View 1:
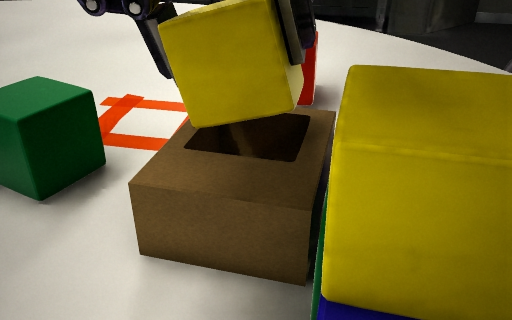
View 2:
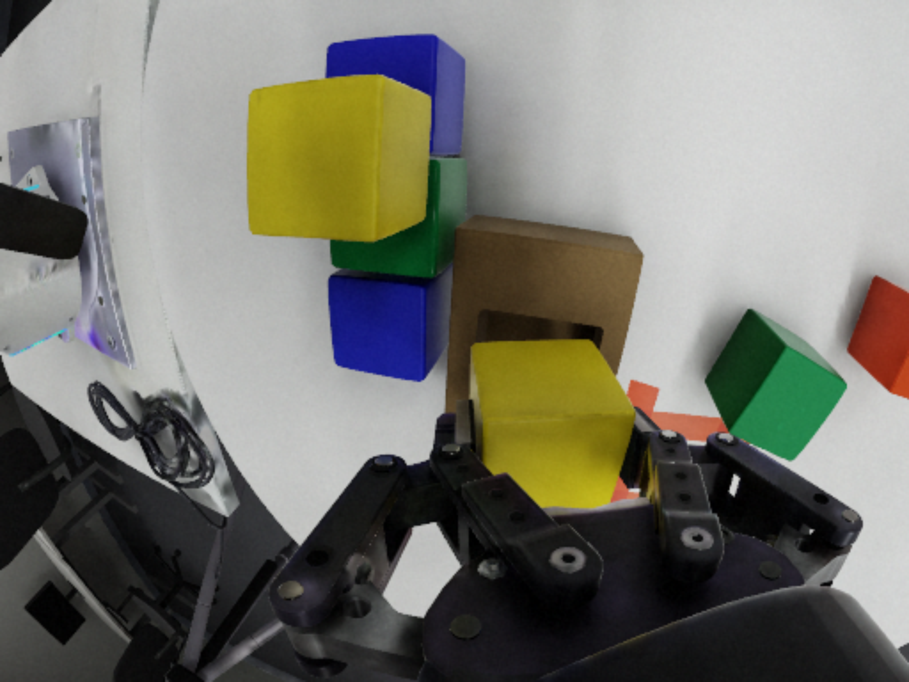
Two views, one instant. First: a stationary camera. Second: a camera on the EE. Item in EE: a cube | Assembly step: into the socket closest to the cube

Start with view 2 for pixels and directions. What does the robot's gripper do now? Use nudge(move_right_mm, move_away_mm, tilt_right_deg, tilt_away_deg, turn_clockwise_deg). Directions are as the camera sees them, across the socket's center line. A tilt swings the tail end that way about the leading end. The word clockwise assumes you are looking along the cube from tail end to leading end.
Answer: nudge(0.2, -0.8, -16, -2, 4)
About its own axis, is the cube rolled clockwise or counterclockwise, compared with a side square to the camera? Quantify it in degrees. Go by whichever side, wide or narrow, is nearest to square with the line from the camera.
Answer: clockwise, 17°
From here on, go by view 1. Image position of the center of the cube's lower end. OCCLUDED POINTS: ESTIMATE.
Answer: [252, 104]
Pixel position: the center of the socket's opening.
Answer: [251, 130]
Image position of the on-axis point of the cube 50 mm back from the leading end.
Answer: [225, 2]
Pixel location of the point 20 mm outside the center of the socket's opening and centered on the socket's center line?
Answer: [251, 94]
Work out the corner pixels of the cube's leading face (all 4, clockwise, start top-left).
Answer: [219, 98], [305, 81], [295, 112], [192, 131]
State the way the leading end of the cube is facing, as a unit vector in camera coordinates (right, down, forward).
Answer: [0.25, 0.89, 0.39]
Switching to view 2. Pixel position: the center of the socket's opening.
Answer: [532, 372]
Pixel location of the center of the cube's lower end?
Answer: [528, 390]
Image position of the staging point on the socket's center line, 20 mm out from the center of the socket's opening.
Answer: [527, 395]
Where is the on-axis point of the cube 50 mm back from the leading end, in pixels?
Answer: [550, 475]
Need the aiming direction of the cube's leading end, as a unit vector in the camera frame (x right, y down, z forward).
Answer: [-0.01, -0.47, 0.88]
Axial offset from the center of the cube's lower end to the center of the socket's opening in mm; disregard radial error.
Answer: 14.4 mm
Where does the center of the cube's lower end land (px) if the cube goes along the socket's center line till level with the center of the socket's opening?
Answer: [531, 374]
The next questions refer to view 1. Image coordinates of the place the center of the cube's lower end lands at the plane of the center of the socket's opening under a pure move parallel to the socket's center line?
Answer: [252, 130]
